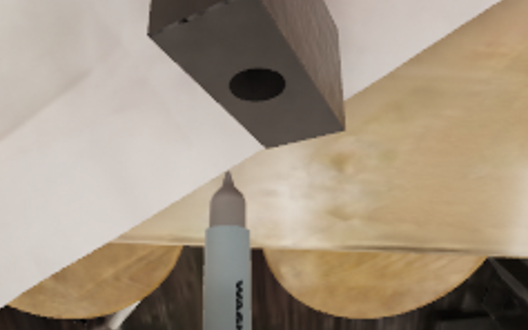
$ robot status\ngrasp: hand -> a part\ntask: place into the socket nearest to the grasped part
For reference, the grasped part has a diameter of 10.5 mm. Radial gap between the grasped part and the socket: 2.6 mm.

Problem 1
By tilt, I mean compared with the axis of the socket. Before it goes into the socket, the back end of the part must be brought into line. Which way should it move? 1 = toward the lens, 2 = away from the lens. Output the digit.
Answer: 1
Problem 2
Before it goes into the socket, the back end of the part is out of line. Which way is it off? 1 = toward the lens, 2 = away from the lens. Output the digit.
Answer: 2
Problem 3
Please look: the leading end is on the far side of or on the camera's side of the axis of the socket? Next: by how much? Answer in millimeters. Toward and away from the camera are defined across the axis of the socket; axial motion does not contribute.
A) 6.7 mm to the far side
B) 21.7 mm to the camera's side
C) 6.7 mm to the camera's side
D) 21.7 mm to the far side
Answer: C
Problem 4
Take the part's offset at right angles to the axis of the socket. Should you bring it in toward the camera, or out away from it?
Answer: Out away from it
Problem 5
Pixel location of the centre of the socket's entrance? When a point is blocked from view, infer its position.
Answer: (257,85)
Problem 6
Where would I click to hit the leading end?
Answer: (228,171)
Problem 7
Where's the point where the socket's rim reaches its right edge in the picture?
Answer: (285,85)
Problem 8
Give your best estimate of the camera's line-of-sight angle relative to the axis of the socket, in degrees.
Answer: 55 degrees
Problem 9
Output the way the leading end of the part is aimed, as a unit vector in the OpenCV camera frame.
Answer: [0.03, -0.95, 0.30]
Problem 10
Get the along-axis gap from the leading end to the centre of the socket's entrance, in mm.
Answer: 28.8 mm
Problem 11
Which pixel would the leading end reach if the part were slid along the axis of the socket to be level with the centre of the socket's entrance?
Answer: (230,71)
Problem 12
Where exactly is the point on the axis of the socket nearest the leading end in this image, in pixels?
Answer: (257,182)
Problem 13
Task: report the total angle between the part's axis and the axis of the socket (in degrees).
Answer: 3 degrees
